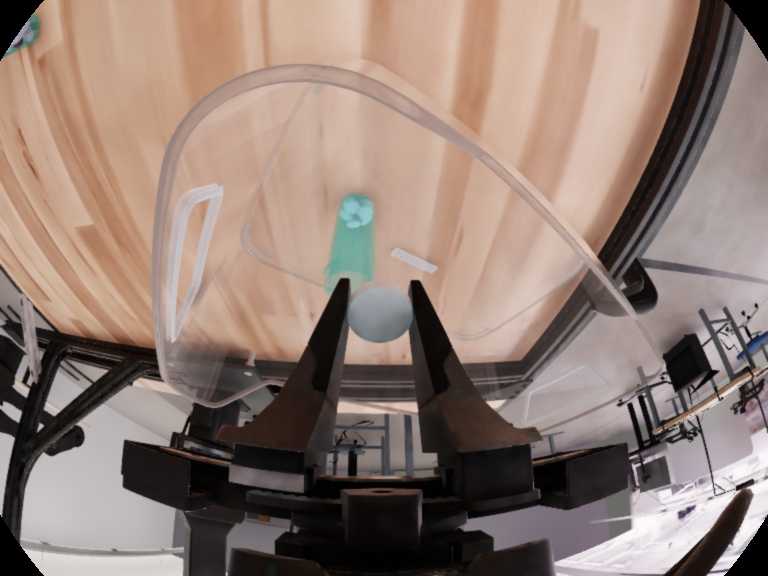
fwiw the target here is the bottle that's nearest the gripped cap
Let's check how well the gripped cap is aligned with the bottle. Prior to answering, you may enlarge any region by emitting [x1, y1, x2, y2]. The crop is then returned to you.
[290, 210, 500, 420]
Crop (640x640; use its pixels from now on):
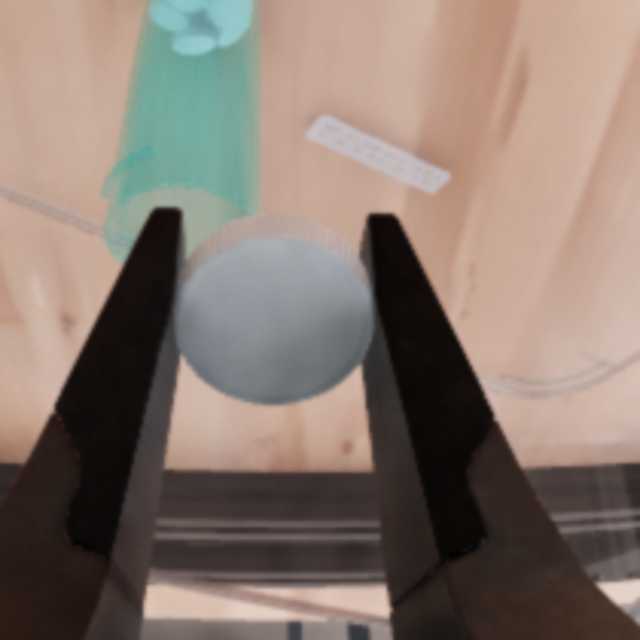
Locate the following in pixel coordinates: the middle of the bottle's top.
[182, 238]
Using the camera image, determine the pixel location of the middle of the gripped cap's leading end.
[273, 300]
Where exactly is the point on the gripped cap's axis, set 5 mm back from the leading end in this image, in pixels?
[273, 319]
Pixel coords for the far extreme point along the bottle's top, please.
[183, 287]
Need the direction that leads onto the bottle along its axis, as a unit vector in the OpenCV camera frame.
[-0.01, -0.76, 0.65]
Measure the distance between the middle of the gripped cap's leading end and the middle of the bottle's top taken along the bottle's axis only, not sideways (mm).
11.1 mm
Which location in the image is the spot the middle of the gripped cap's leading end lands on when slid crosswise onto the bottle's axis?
[177, 301]
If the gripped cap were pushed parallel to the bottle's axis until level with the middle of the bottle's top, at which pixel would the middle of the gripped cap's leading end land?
[273, 237]
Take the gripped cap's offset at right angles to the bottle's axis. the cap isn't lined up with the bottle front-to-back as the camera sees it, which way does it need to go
back, away from the camera
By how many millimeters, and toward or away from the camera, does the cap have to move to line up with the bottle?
1.0 mm away from the camera.
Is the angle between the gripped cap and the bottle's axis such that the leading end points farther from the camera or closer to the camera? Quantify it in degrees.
Farther, 23°
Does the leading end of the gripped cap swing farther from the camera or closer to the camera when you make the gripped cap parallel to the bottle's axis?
Closer
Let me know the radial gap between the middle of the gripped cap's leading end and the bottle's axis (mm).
12.9 mm
